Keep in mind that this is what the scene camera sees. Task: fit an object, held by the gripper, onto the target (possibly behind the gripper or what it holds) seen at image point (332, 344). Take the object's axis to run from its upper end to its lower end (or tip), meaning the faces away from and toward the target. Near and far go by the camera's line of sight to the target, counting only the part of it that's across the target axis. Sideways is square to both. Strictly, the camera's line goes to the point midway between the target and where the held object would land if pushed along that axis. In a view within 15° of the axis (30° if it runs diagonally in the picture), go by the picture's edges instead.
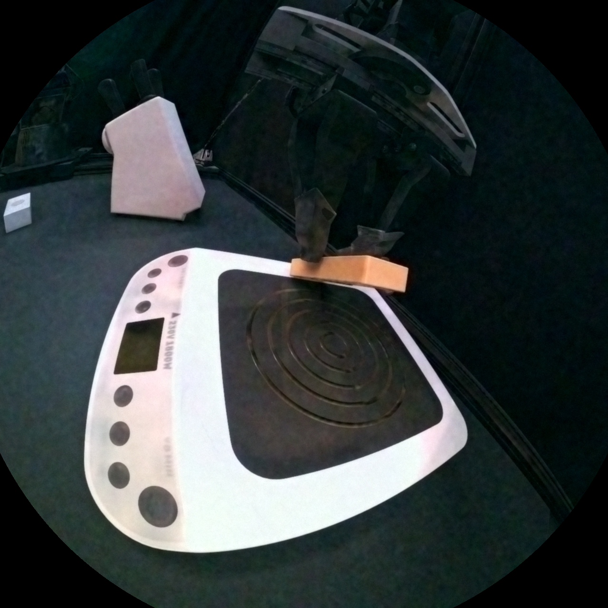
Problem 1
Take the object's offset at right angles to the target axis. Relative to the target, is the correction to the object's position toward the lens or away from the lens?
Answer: Toward the lens
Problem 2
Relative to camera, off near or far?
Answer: Far
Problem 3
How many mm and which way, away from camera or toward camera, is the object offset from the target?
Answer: 21 mm away from the camera.
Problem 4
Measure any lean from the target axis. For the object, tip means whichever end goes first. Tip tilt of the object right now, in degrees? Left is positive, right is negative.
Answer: -21°
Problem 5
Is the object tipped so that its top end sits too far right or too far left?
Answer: left
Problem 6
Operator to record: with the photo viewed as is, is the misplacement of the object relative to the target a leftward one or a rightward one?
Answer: Leftward
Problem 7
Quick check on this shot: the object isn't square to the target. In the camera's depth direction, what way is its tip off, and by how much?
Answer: Toward the camera, 25°
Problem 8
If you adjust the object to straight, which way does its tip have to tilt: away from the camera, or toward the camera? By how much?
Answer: Away from the camera, 25 degrees
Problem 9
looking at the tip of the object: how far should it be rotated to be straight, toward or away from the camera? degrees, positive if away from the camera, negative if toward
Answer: +25°
